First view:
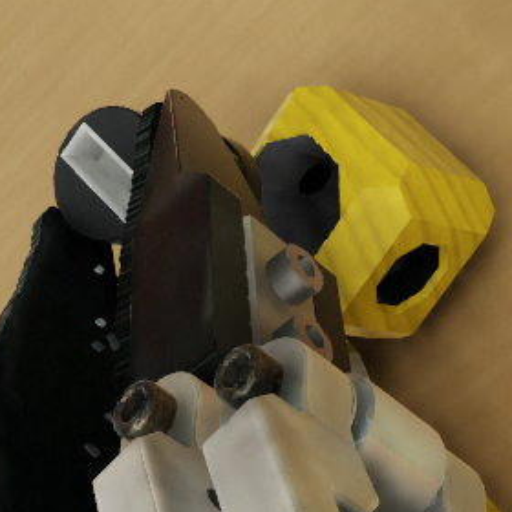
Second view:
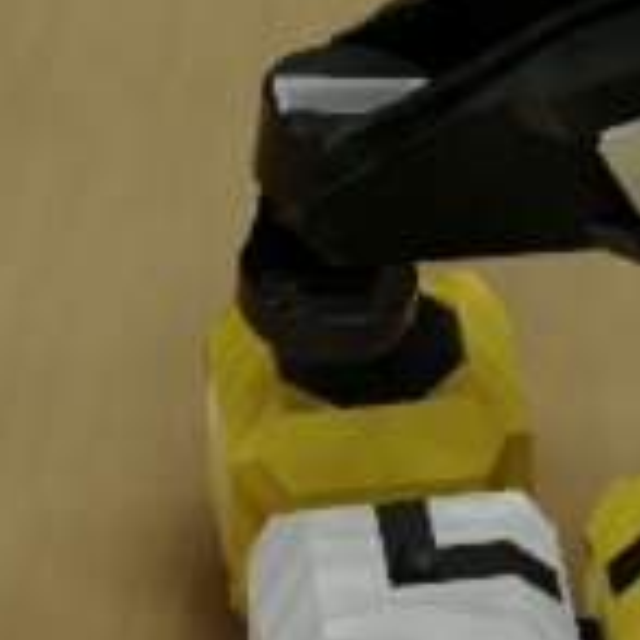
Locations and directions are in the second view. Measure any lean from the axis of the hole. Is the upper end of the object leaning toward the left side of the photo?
No

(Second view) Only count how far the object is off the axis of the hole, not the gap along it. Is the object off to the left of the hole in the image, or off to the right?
It's off to the left.

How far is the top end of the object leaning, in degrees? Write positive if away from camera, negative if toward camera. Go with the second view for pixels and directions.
+6°

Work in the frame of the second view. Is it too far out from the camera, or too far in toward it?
Too far in toward the camera, 4.9 mm.
